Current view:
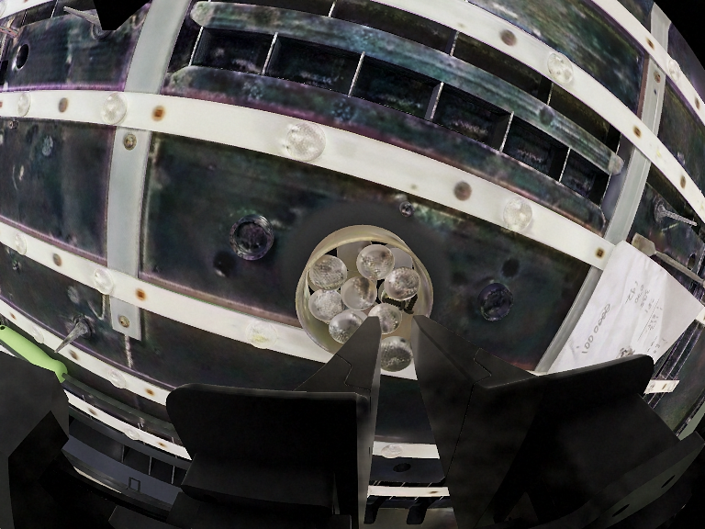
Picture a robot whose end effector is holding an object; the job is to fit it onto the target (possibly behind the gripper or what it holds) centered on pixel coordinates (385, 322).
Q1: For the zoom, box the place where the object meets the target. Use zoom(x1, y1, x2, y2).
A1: zoom(330, 290, 430, 390)
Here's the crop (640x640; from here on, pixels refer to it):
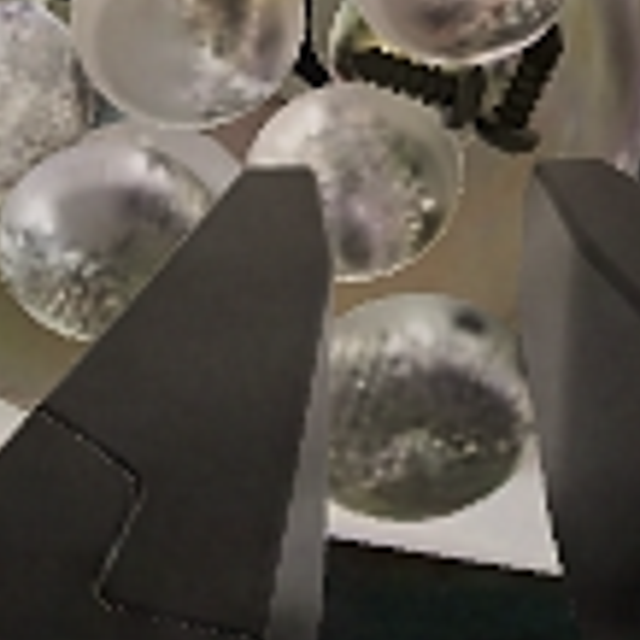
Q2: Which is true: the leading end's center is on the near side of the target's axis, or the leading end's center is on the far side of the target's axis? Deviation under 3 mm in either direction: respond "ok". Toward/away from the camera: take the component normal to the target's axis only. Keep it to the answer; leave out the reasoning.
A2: ok
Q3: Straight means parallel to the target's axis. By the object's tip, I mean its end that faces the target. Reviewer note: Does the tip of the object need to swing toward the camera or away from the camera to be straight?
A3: The tip needs to swing 4.3° toward the camera.
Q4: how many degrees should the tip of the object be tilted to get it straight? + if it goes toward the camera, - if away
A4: +4.3°
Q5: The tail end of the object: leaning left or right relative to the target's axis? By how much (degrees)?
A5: 2.6 degrees left
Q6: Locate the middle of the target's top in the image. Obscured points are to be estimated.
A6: (359, 208)
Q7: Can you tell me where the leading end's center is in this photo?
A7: (411, 402)
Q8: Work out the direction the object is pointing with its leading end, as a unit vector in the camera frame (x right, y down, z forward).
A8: [0.03, -0.30, 0.95]
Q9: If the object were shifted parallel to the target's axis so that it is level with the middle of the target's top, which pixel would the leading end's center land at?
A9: (365, 210)
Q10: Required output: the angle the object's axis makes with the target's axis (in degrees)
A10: 5.0
